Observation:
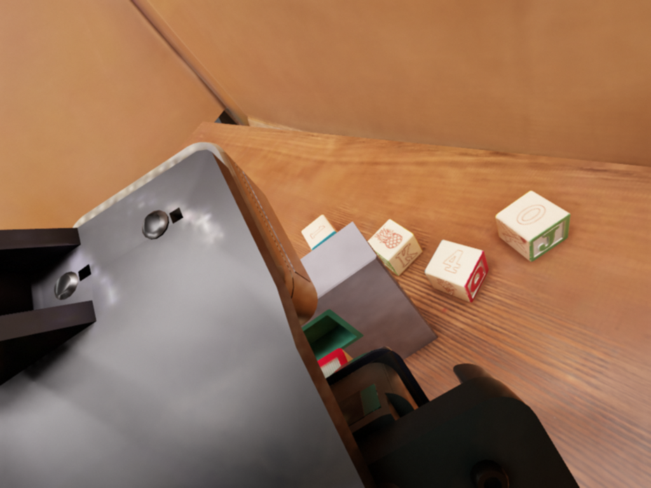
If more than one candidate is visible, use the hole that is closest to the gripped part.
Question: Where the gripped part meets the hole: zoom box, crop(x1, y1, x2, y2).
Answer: crop(250, 250, 420, 420)
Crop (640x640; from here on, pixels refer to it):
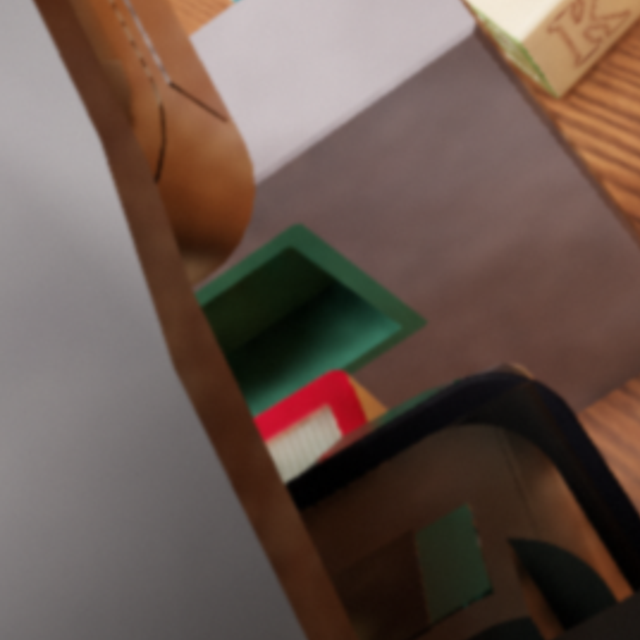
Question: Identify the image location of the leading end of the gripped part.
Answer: (295,460)
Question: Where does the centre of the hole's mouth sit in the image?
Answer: (253,355)
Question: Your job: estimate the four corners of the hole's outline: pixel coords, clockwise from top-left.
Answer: (85,386), (290,245), (402,327), (223,447)
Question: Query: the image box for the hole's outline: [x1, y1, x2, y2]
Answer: [85, 245, 402, 447]
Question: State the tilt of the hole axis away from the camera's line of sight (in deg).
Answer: 61.2°
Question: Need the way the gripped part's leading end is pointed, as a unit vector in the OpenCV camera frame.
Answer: [-0.32, -0.59, 0.74]
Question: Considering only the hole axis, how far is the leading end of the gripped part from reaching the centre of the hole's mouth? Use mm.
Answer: 18 mm
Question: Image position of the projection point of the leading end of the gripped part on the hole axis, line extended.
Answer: (297,469)
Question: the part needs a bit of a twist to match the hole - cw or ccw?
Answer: ccw
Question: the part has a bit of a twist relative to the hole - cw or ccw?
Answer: cw
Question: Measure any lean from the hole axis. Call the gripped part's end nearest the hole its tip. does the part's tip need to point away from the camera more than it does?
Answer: no
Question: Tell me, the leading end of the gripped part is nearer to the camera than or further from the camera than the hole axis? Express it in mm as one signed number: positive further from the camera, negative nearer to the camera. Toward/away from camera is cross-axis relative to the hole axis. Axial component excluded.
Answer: -3
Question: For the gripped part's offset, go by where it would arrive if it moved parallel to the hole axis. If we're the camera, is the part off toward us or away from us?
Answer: toward us
